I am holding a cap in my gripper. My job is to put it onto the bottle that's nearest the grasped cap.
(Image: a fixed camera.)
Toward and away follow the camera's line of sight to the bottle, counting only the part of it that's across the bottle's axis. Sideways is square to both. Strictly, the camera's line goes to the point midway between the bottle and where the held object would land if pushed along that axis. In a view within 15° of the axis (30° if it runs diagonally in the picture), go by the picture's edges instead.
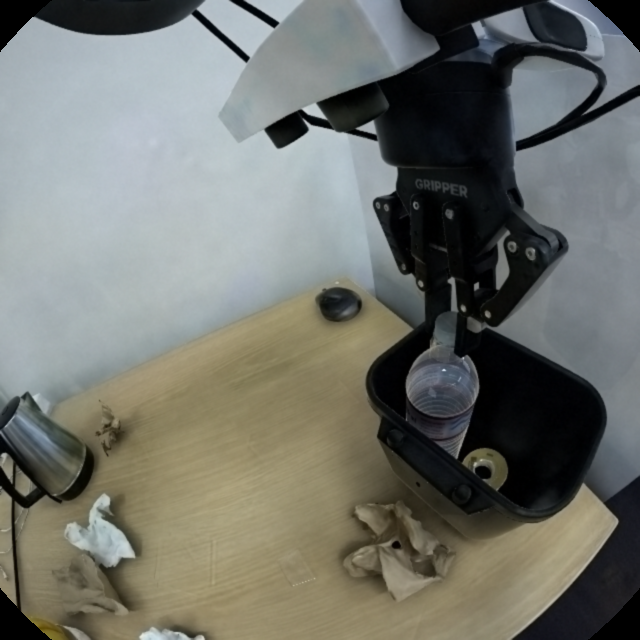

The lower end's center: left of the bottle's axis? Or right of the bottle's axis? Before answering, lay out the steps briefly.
Lower end at x=452, y=334, bottle at x=446, y=341
Gap along the axis ≈ 2.9 mm
Pushed straight on, it lands at x=452, y=337
Its miss has a component of 4.9 px right
Scale that way ≈ 1.32 px/mm
Offset = 4.9 / 1.32 = 3.7 mm
=> right

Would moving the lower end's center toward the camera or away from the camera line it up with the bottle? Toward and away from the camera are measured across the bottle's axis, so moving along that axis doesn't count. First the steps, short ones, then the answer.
Lower end at x=452, y=334, bottle at x=446, y=341
Gap along the axis ≈ 2.9 mm
Pushed straight on, it lands at x=452, y=337
Its miss has a component of 4.7 px away from the camera
Scale that way ≈ 0.9 px/mm
Offset = 4.7 / 0.9 = 5.2 mm
=> toward
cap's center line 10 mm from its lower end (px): x=453, y=324
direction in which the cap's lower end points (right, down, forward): [0.21, 0.79, 0.57]
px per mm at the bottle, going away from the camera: 0.9
